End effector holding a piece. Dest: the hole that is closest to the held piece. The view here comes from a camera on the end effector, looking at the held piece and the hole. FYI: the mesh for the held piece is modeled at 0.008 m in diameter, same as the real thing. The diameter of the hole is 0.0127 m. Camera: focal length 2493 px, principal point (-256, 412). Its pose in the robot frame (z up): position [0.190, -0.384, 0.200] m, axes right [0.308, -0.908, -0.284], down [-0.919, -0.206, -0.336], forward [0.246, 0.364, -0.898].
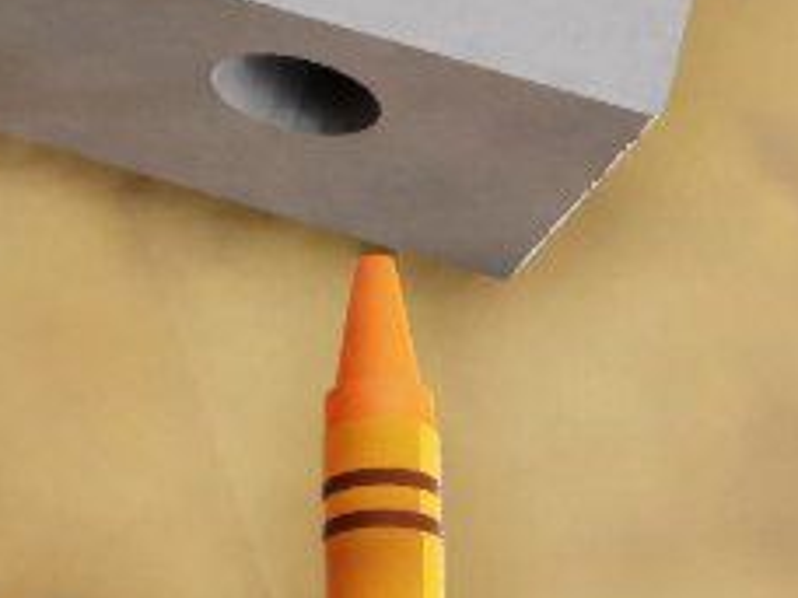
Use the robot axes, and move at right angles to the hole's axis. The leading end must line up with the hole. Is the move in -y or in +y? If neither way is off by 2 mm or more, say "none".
+y

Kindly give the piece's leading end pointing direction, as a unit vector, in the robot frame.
[0.96, 0.27, -0.04]

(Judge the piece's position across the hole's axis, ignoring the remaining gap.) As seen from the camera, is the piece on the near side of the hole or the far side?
near

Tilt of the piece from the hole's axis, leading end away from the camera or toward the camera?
away

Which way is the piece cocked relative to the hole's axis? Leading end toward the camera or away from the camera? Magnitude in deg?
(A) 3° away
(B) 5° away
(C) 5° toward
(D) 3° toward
B

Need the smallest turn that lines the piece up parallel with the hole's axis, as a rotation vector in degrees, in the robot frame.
[0, -2, -15]

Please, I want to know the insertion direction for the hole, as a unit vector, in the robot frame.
[1.00, 0.00, 0.00]

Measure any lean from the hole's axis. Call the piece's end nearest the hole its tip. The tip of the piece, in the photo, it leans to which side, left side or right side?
left

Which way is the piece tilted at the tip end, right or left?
Left

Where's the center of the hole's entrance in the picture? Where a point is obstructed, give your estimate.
(295, 95)

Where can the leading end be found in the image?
(373, 258)

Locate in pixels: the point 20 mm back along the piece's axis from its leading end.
(381, 519)

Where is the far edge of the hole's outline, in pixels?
(287, 130)

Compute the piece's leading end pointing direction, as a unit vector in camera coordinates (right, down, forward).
[0.07, -0.93, 0.37]

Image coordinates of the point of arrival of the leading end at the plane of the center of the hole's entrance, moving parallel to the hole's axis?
(412, 115)

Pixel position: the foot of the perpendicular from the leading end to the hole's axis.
(255, 235)
